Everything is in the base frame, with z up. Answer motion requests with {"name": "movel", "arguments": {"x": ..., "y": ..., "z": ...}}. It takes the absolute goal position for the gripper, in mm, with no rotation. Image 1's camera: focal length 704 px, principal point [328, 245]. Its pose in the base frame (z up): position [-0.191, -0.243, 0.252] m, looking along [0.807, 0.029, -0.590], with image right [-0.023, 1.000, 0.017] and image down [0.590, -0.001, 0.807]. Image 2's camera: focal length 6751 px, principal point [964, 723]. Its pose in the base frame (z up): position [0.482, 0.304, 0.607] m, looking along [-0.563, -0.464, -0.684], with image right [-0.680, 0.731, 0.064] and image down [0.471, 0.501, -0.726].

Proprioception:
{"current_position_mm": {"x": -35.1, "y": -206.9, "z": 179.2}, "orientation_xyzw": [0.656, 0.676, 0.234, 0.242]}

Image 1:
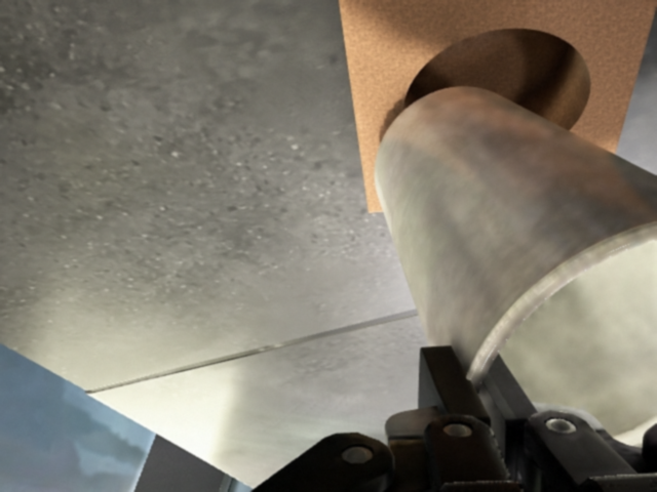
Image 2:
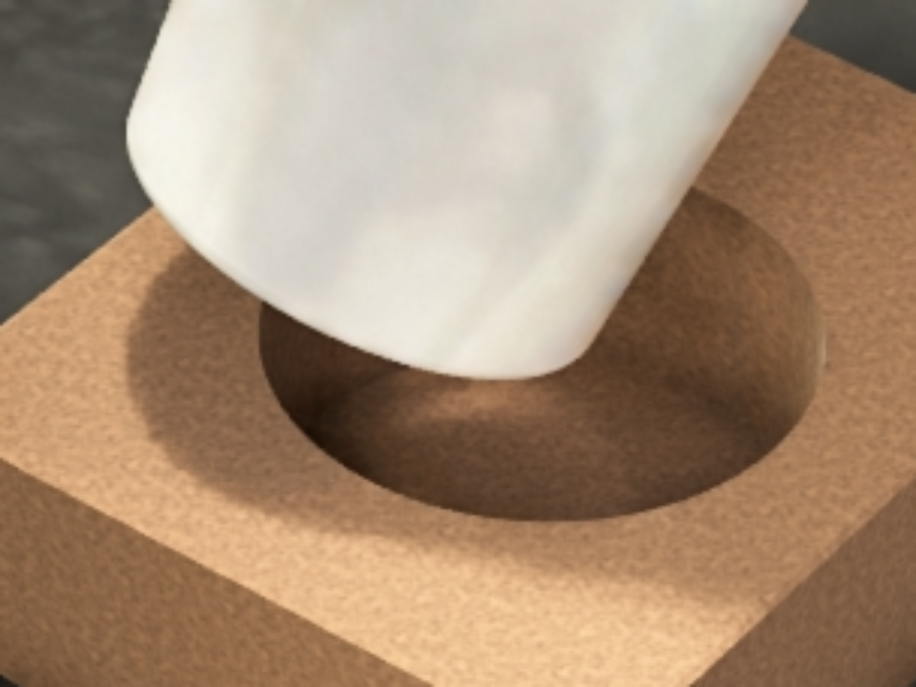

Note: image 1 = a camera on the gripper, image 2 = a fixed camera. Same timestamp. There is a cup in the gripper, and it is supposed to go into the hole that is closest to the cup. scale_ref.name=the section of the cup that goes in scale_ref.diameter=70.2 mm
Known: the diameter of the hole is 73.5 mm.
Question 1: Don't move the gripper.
{"name": "movel", "arguments": {"x": -35.1, "y": -206.9, "z": 179.2}}
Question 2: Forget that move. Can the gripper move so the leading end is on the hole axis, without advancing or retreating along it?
{"name": "movel", "arguments": {"x": -52.7, "y": -190.4, "z": 179.2}}
